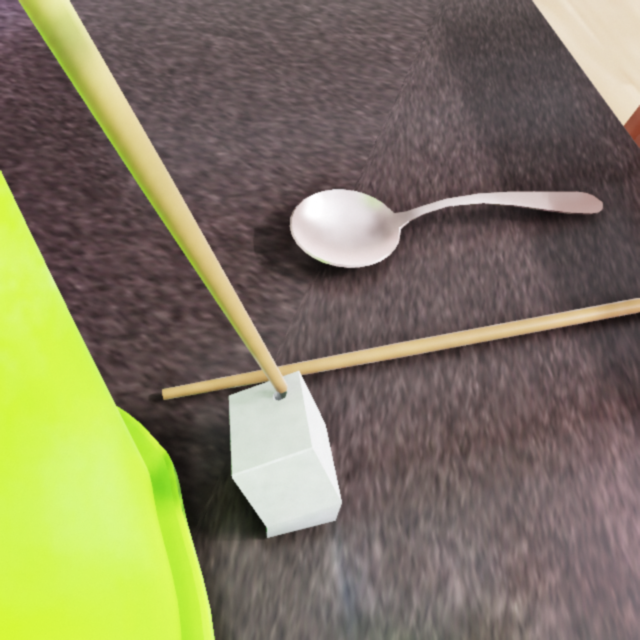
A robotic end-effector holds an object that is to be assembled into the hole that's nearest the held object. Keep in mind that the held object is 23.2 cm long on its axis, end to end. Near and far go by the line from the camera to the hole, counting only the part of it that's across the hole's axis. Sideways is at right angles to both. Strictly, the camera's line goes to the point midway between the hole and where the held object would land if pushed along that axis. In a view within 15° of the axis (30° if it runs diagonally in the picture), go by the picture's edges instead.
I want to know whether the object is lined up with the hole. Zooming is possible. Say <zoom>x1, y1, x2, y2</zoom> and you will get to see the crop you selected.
<zoom>220, 320, 330, 430</zoom>
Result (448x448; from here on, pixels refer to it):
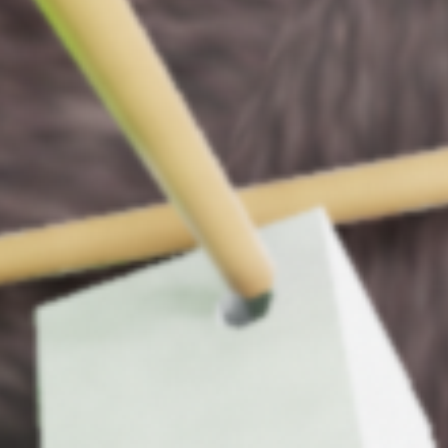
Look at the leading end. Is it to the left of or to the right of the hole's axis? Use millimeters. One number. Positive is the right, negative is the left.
1.7
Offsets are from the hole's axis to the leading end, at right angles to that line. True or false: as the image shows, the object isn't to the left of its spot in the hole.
True
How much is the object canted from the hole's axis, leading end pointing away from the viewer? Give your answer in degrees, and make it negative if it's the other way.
19
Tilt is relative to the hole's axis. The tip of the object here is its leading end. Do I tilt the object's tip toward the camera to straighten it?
Yes.
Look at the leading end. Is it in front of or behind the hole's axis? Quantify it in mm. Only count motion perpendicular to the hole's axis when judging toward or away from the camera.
behind, 0.9 mm
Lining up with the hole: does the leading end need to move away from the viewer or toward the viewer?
toward
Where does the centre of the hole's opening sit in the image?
[244, 304]
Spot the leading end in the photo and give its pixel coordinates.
[251, 275]
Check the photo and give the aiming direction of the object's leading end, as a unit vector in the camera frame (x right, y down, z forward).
[0.21, 0.51, 0.83]
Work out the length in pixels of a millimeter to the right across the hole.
11.5
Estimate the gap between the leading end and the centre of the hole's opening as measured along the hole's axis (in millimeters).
1.7 mm
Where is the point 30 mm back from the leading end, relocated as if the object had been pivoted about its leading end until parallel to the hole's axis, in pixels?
[118, 25]
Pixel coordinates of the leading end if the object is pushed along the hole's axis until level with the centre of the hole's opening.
[258, 288]
